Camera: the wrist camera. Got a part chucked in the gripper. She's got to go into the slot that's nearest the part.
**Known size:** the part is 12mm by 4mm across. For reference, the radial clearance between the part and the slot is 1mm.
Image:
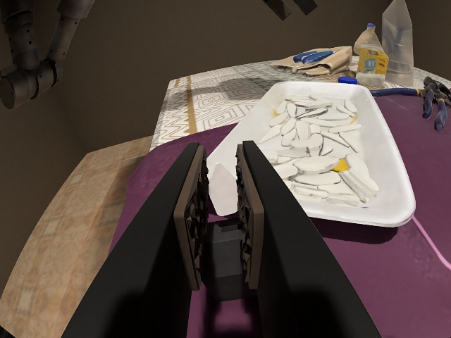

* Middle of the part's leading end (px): (227, 213)
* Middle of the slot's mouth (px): (237, 226)
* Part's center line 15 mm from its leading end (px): (221, 178)
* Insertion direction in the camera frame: [0.19, 0.98, 0.11]
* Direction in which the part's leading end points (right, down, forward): [0.16, 0.98, 0.13]
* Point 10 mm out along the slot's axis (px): (233, 204)
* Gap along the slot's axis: 6.9 mm
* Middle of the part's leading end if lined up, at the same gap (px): (235, 211)
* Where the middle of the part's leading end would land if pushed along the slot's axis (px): (230, 228)

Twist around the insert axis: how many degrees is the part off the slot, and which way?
10°, counterclockwise

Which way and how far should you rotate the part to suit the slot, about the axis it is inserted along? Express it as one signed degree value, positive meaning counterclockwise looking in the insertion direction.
-10°

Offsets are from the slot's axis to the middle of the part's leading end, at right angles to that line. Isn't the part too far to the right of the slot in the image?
No

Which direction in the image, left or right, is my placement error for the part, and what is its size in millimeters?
Left, 3.2 mm
